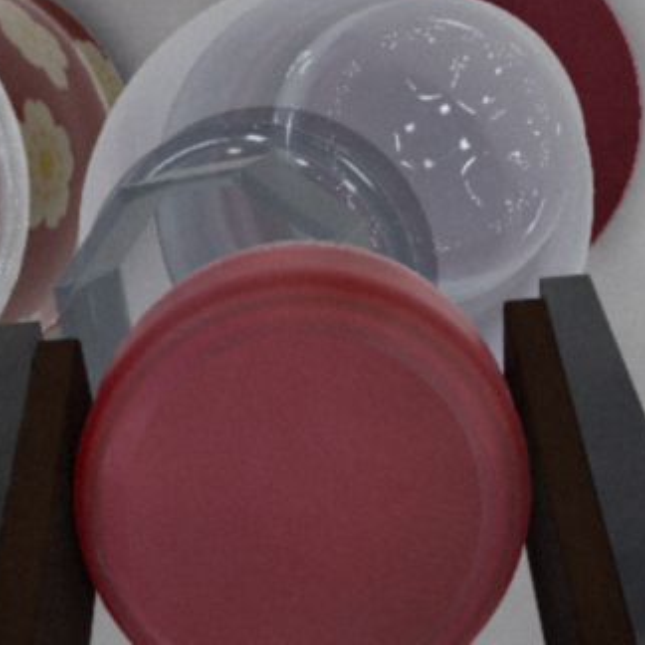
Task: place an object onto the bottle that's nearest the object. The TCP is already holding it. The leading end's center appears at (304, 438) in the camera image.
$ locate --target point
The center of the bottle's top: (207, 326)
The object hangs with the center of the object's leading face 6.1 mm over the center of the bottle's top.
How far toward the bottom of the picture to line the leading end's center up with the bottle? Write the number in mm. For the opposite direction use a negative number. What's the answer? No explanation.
-8
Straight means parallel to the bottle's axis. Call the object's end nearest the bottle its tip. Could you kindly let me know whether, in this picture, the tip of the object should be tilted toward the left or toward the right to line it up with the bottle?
The tip should be tilted toward the right.
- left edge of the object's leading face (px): (101, 440)
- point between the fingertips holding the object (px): (299, 390)
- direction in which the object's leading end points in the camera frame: [-0.04, -0.09, 1.00]
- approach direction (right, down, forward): [0.14, -0.09, 0.99]
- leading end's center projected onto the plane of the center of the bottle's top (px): (317, 419)
